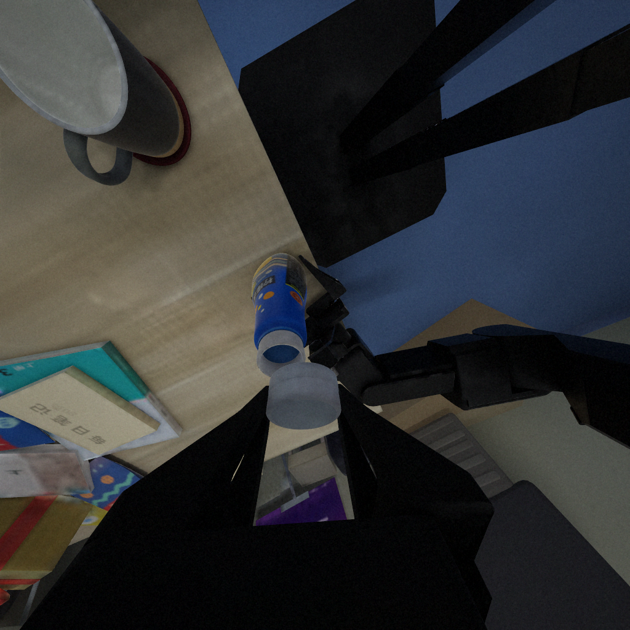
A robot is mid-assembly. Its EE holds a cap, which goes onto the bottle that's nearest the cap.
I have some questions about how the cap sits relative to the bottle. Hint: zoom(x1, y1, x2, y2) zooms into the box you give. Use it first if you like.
zoom(230, 300, 400, 470)
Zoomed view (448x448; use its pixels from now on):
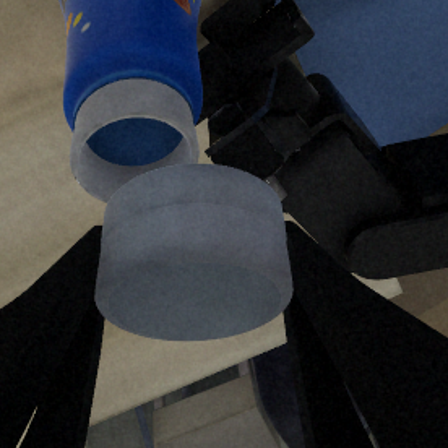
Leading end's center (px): (194, 215)
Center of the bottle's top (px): (135, 162)
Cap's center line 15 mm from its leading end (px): (194, 280)
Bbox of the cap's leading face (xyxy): [105, 161, 281, 259]
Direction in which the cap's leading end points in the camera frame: [-0.05, -0.64, 0.77]

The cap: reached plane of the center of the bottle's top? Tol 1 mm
No
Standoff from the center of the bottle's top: 24.2 mm
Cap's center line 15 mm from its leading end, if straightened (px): (202, 271)
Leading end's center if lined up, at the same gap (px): (137, 233)

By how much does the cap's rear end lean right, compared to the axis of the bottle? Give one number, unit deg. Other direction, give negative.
-6.3

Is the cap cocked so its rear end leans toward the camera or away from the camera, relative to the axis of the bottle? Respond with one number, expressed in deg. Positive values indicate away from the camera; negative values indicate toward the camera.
10.7

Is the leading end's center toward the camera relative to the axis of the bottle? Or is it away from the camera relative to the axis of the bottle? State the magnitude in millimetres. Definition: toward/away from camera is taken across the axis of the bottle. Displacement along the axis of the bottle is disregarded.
Toward, 3.2 mm

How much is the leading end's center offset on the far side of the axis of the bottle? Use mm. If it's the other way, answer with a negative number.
-3.2

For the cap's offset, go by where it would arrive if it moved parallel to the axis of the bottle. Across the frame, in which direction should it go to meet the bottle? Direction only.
left
